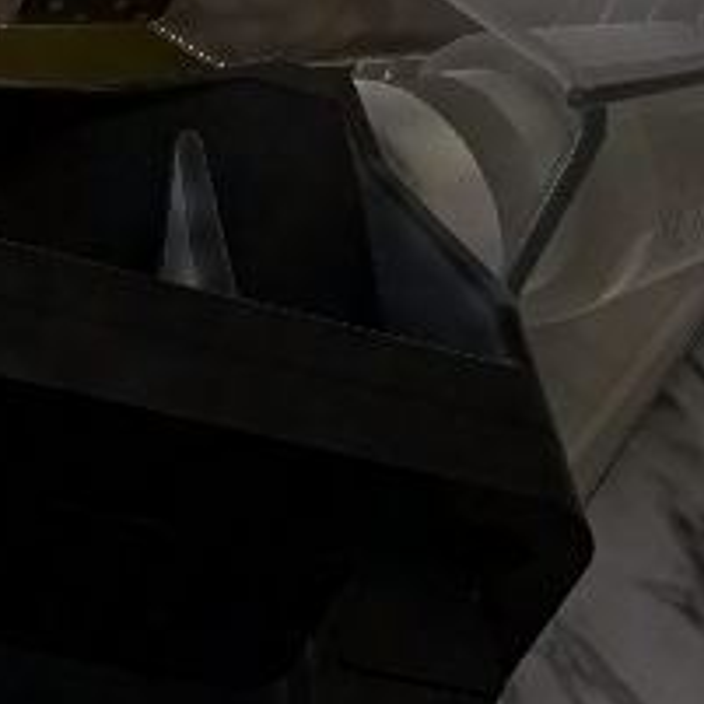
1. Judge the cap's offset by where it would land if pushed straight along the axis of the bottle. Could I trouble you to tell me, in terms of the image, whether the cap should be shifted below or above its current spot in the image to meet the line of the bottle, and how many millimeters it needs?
Above, 3 mm
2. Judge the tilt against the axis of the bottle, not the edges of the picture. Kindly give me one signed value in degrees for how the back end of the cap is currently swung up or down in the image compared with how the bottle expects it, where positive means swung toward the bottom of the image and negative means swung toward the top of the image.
+4°
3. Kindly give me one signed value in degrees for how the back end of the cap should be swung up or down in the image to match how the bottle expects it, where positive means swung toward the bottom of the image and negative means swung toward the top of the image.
-4°
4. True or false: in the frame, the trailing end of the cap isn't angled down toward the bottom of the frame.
False
